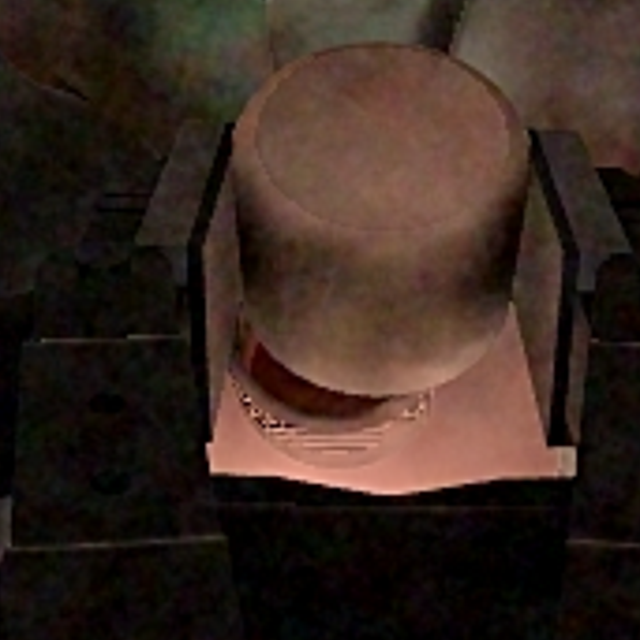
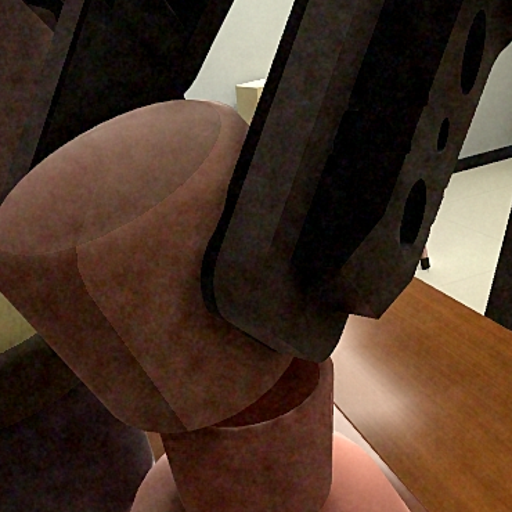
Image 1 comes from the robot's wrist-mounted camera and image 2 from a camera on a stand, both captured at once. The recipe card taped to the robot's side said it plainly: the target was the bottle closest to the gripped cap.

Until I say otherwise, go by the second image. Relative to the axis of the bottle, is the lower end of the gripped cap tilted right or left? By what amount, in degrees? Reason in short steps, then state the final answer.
Lower end at (193, 339)
20 mm back along its center line: (133, 230)
If it were straight, that would be at (165, 206)
The difference has a component of 33.8 px left
At about 8.01 px/mm, that's 33.8 / 8.01 = 4.2 mm
Its upper end leans asin(4.2 / 20) = 12° that way, so its lower end points right
So: Right, 12 degrees
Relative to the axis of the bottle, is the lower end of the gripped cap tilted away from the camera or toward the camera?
Away
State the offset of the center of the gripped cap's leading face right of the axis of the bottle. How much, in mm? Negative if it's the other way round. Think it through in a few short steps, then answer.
Lower end at (193, 339), bottle at (238, 371)
Gap along the axis ≈ 6.4 mm
Pushed straight on, it lands at (200, 372)
Its miss has a component of 37.0 px left
Scale that way ≈ 6.18 px/mm
Offset = 37.0 / 6.18 = 6.0 mm
So: -6.0
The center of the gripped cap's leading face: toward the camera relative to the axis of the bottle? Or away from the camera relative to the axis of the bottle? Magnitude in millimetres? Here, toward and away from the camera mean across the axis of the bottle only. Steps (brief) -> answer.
The second image: lower end at (193, 339), bottle at (238, 371)
The first image: lower end at (376, 282), bottle at (332, 319)
Let g be the gap along the axis, d the offset away from the second image's camera, and s the offset to the right in the second image
s ≈ -6.0 mm
In the second image it looks 6.0 mm out along the axis: 0.81 g + 0.59 d + 0.03 s = 6.0
In the first image it looks 4.2 mm out along the axis: 0.31 g - 0.76 d - 0.58 s = 4.2
Solving: g = 6.4 mm, d = 1.7 mm
So: Away, 1.7 mm
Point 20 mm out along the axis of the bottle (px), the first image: (328, 265)
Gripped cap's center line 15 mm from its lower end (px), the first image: (379, 206)
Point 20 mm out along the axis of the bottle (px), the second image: (220, 251)
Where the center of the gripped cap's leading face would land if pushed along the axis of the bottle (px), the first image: (376, 298)
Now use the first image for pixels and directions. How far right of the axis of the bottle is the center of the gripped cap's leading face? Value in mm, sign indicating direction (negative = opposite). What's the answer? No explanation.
5.6
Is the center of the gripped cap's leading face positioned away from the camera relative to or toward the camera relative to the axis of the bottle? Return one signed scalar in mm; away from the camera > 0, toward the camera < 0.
2.6
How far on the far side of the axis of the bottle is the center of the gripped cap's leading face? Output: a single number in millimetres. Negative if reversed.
2.6
